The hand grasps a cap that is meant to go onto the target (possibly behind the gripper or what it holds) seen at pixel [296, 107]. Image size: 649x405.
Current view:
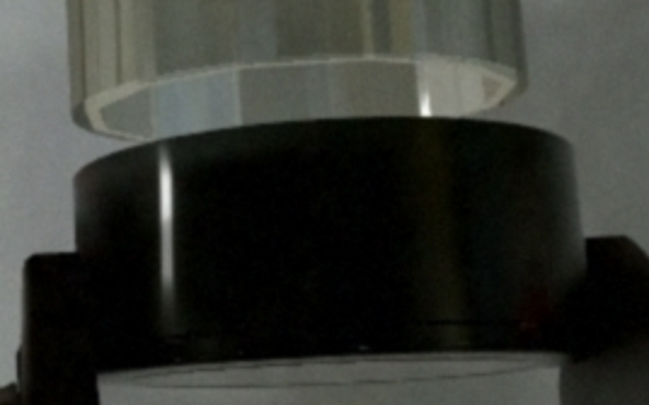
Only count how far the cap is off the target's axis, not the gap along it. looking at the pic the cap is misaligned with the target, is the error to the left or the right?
to the right
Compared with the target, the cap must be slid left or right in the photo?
Left
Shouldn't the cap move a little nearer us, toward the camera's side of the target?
No
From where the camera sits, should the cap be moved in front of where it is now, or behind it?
behind
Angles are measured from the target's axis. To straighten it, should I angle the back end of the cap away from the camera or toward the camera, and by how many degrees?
Away from the camera, 2 degrees
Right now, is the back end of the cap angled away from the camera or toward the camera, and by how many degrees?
Toward the camera, 2 degrees
